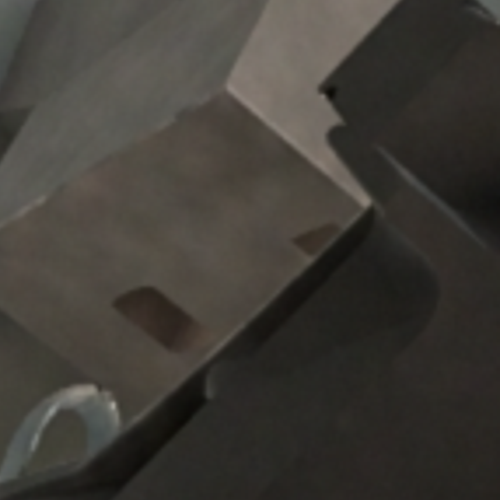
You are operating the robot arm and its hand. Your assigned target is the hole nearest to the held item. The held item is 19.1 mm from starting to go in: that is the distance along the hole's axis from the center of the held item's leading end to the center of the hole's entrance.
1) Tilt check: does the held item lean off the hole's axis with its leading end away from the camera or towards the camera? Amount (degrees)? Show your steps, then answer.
Leading end at [91, 394]
10 mm back along its center line: [61, 453]
If it were straight, that would be at [62, 452]
The difference has a component of 1.8 px away from the camera
At about 2.66 px/mm, that's 1.8 / 2.66 = 0.7 mm
Its rear end leans asin(0.7 / 10) = 4° that way, so its leading end points towards the camera
Final answer: towards, 4°
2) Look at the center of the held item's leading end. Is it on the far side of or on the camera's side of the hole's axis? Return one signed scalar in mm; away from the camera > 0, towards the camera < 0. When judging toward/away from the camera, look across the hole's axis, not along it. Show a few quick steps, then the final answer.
Leading end at [91, 394], hole at [162, 320]
Gap along the axis ≈ 19.1 mm
Pushed straight in, it lands at [143, 293]
Its miss has a component of 15.4 px towards the camera
Scale that way ≈ 3.11 px/mm
Offset = 15.4 / 3.11 = 5.0 mm
Final answer: -5.0
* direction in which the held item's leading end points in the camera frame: [0.43, -0.75, 0.50]
